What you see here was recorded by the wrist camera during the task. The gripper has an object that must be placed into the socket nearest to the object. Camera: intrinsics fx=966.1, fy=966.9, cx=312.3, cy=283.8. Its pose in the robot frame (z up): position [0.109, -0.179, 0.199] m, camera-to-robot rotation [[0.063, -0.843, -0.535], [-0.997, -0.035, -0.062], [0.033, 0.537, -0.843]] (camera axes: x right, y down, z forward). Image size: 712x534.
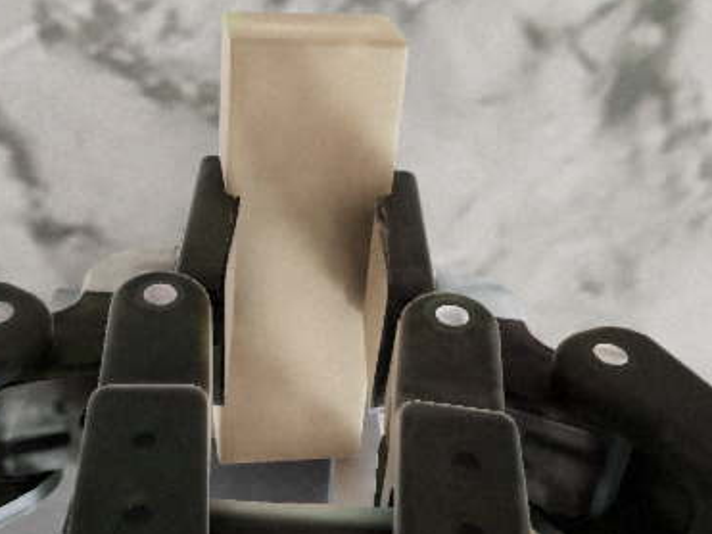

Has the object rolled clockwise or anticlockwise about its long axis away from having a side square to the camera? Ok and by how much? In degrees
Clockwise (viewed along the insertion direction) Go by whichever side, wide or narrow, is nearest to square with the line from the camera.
Anticlockwise, 11°
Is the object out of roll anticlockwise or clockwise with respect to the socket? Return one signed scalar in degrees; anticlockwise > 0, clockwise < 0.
+8
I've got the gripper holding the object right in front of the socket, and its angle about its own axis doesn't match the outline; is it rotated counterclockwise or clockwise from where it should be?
It's rotated 8° counterclockwise from where it should be.
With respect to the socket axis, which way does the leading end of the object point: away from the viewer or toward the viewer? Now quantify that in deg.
Toward, 2°
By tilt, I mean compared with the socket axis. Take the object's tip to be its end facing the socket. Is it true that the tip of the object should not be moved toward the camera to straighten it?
Yes
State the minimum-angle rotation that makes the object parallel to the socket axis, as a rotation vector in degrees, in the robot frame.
[0, -2, 1]
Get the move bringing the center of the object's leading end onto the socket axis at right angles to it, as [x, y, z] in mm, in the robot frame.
[0.0, 4.3, 8.4]
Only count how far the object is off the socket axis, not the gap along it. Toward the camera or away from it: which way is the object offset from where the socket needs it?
Away
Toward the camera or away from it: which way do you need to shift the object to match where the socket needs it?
Toward
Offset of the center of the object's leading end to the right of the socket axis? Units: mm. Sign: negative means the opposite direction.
+4
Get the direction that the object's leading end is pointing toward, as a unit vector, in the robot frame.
[-1.00, 0.01, 0.03]
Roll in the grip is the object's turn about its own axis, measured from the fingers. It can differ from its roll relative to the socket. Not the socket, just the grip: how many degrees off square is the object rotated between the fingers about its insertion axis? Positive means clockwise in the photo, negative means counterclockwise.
-10°
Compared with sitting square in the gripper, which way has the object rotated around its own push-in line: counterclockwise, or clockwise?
It has rotated counterclockwise, by 10 degrees.
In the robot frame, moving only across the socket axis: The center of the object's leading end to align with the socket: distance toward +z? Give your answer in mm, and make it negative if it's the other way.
+8
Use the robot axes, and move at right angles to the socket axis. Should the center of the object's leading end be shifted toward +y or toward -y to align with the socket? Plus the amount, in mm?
+y, 4 mm
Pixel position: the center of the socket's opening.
[260, 469]
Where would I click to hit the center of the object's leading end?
[284, 436]
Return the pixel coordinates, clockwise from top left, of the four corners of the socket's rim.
[188, 437], [333, 441], [337, 503], [180, 500]
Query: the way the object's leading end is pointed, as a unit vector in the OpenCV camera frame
[-0.07, 0.86, 0.51]
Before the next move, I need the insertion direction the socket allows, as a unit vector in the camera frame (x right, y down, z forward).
[-0.06, 0.84, 0.53]
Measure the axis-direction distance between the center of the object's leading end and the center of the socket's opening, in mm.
0 mm
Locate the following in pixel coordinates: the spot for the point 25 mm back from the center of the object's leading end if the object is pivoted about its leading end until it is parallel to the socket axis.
[291, 323]
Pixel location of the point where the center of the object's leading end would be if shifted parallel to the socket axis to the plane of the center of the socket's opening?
[284, 437]
